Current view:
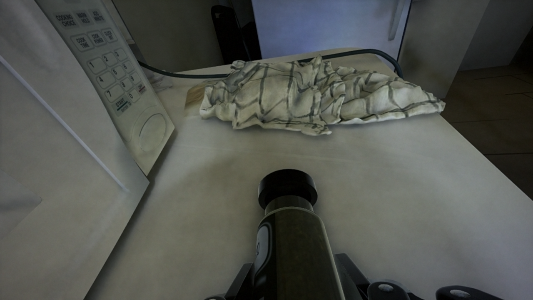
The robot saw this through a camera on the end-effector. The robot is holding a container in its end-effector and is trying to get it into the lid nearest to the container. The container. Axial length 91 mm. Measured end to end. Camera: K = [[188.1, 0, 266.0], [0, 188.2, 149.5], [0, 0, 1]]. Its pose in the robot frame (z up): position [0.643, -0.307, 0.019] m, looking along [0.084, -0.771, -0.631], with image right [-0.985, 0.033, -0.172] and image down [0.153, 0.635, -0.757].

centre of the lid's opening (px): (287, 200)
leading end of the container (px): (288, 212)
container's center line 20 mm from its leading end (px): (291, 237)
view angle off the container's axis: 50°
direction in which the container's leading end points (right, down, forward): [0.02, -0.52, 0.85]
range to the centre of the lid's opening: 14.7 cm
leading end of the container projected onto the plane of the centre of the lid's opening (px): (287, 202)
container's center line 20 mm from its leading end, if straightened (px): (292, 240)

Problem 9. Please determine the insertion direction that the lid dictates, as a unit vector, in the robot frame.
[-0.02, -1.00, 0.01]

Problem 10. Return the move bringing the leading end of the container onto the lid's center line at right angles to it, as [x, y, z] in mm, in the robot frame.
[-0.4, 0.0, 3.1]

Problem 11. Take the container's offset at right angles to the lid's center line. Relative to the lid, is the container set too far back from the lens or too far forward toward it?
Too far back from the lens, 3 mm.

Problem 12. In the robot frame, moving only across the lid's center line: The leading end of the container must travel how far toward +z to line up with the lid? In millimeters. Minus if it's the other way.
3

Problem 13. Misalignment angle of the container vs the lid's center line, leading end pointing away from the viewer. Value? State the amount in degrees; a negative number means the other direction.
9

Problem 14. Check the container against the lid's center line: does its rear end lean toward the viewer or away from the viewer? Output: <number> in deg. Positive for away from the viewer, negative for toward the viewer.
-9
